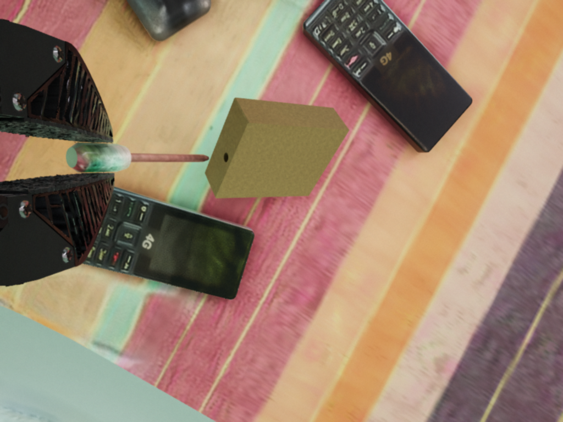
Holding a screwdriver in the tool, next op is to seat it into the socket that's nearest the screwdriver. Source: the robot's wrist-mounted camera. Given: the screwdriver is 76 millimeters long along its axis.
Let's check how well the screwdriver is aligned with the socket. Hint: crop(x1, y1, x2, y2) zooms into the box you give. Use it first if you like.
crop(160, 90, 270, 200)
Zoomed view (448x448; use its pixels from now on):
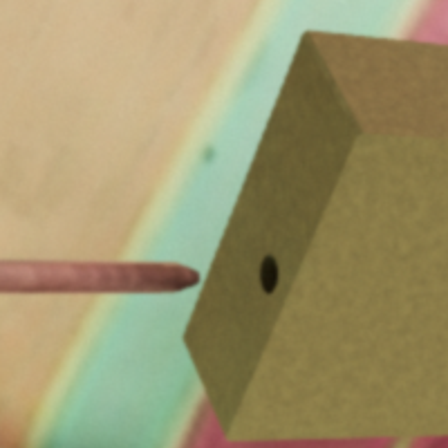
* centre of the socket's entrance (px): [269, 274]
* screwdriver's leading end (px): [194, 277]
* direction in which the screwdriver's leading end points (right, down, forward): [0.58, -0.09, 0.81]
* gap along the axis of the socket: 6.6 mm
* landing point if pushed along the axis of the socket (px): [241, 278]
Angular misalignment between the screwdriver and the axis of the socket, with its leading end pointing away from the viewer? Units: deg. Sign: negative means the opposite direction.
+22
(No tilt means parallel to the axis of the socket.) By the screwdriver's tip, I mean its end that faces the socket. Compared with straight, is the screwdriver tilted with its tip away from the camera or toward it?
It's tilted with its tip away from the camera.
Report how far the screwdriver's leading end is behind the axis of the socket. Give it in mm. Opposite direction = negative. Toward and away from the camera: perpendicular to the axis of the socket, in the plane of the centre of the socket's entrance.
+7.9
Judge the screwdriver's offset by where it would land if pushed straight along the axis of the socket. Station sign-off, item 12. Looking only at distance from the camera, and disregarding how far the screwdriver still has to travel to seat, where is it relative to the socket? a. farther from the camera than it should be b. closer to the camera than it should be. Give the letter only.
a
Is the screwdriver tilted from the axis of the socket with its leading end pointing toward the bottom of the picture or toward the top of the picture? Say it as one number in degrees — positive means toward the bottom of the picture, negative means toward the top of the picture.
-1
